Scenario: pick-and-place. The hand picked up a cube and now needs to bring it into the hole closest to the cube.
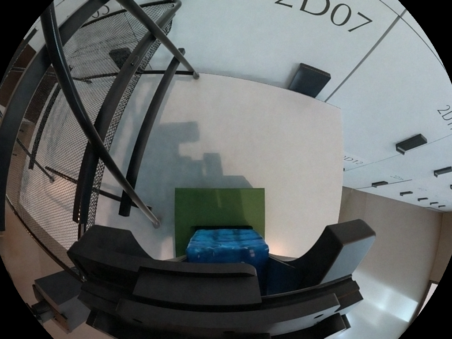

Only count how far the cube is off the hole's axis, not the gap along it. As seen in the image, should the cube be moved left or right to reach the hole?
Left
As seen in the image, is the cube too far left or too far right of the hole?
Too far right
